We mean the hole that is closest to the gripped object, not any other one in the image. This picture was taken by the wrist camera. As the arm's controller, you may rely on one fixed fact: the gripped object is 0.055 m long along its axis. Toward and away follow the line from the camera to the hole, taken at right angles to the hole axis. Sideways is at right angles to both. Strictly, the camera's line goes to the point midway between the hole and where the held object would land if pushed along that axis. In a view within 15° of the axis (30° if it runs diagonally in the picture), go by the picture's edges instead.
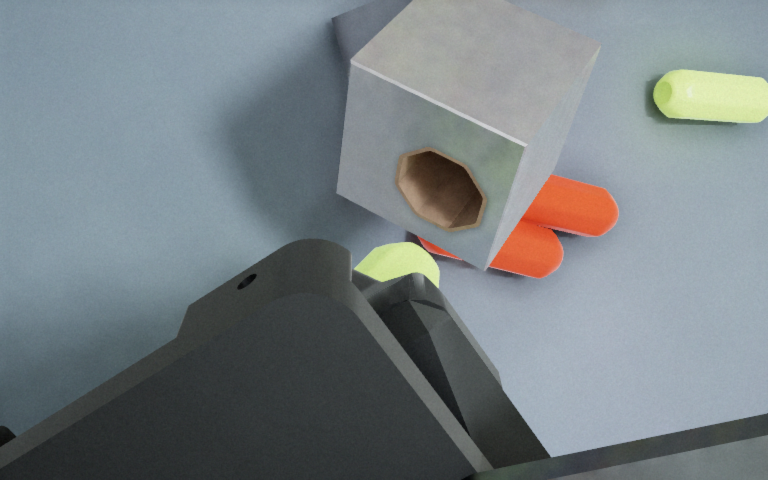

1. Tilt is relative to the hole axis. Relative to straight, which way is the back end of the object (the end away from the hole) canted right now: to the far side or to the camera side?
Far side
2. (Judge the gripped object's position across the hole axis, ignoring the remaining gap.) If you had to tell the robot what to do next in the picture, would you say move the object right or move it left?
I'd say move it left.
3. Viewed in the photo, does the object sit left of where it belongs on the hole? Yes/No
No
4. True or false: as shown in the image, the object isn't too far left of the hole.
True
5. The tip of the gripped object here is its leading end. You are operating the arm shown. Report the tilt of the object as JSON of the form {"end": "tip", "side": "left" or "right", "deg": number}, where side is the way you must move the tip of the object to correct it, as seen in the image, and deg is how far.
{"end": "tip", "side": "left", "deg": 6}
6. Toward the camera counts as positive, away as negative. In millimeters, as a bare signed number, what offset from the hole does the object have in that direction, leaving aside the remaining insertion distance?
-7.8
